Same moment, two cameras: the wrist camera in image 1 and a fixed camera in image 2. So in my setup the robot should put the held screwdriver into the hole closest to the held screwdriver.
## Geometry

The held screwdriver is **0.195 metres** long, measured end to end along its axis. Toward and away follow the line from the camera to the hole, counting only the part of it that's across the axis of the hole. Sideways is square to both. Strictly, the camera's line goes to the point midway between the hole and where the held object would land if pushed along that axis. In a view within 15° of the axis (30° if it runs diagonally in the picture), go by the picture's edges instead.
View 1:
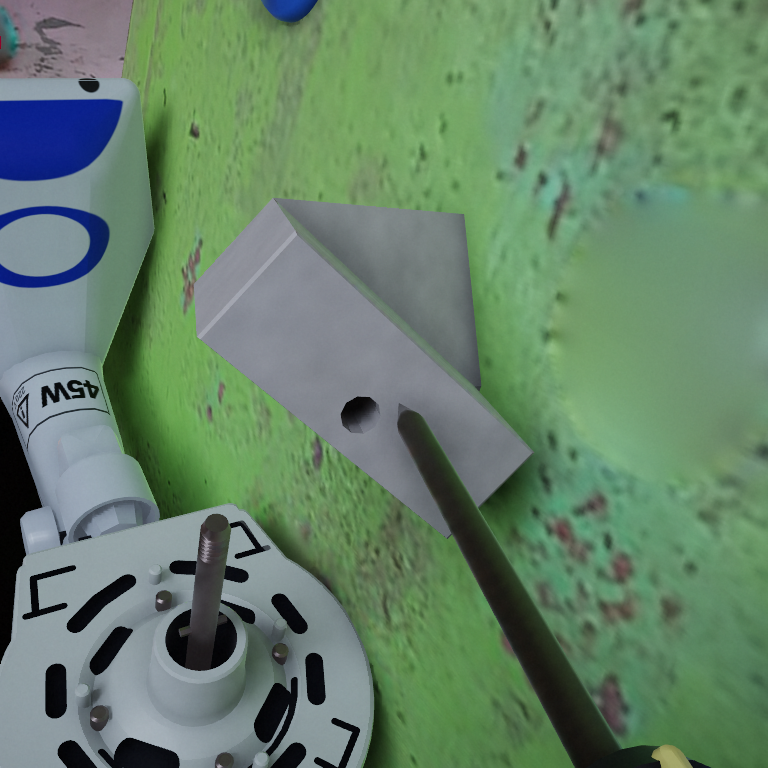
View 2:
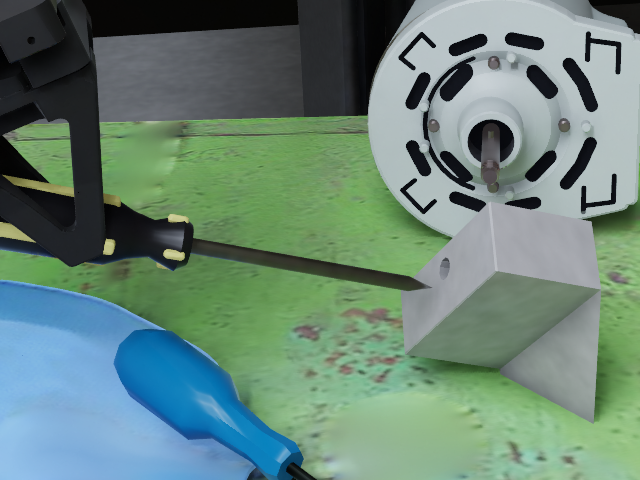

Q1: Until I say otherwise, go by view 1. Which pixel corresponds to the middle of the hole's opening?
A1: [360, 415]
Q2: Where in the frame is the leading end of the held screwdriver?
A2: [398, 402]
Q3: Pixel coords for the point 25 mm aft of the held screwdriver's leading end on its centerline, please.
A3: [432, 463]
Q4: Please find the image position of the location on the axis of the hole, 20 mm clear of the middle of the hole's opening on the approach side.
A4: [380, 454]
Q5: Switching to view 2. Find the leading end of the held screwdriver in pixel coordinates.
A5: [432, 287]
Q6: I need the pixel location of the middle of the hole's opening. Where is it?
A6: [444, 268]
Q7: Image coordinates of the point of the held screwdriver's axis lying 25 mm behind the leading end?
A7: [372, 277]
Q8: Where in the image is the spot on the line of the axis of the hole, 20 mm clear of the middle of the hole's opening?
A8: [398, 260]
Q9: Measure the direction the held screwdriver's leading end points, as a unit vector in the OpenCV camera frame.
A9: [0.95, 0.17, 0.26]
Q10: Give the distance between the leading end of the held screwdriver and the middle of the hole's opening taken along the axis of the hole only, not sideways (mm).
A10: 4.7
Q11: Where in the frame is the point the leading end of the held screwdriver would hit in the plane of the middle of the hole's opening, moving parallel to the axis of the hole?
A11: [443, 289]
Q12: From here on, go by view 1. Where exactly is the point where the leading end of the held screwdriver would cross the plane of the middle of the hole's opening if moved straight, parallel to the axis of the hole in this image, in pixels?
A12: [393, 395]
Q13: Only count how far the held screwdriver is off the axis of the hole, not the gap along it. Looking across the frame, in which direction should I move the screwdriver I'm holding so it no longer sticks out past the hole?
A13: To the left.
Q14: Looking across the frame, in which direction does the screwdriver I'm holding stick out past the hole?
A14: To the right.
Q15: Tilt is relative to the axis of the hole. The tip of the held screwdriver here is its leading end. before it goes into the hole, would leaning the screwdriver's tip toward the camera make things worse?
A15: yes
